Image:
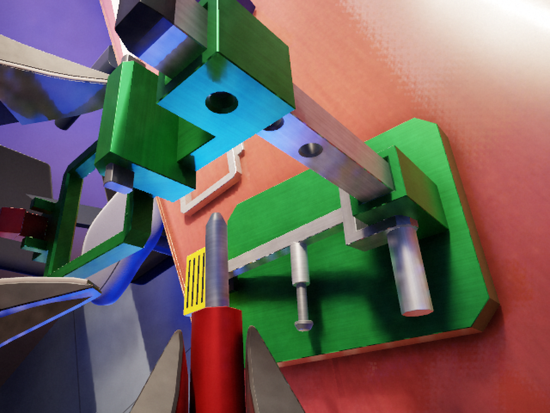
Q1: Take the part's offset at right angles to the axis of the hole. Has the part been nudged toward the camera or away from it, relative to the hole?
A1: Away from it

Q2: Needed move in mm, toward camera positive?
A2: 22.7 mm

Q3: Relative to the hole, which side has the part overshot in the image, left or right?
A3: Left

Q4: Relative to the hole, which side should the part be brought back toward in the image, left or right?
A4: Right

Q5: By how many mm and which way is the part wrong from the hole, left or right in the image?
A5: 1.7 mm left

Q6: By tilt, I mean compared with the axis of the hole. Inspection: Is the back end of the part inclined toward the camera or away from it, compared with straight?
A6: The back end is inclined 5° toward the camera.

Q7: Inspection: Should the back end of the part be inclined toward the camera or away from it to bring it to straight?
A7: The back end should be inclined 5° away from the camera.
